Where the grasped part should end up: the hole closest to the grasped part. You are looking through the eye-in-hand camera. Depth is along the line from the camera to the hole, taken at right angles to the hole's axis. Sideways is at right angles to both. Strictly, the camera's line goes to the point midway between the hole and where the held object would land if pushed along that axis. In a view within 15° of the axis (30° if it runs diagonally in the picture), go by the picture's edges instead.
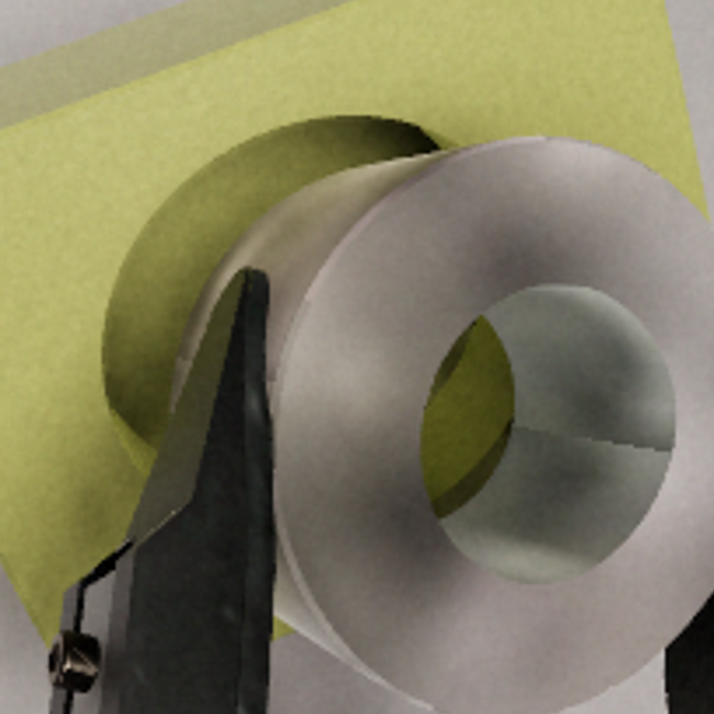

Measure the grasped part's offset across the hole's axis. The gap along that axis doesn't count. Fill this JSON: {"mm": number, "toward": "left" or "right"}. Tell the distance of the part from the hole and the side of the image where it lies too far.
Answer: {"mm": 1, "toward": "right"}
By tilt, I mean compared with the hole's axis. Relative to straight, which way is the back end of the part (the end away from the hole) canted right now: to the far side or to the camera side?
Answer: Camera side
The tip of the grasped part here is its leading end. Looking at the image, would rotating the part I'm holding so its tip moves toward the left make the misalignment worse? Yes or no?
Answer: Yes
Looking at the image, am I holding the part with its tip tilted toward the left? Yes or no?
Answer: Yes
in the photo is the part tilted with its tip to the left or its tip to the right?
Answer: left
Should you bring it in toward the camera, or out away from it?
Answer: In toward the camera
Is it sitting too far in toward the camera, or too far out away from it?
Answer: Too far out away from it
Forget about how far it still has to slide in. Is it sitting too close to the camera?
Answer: No
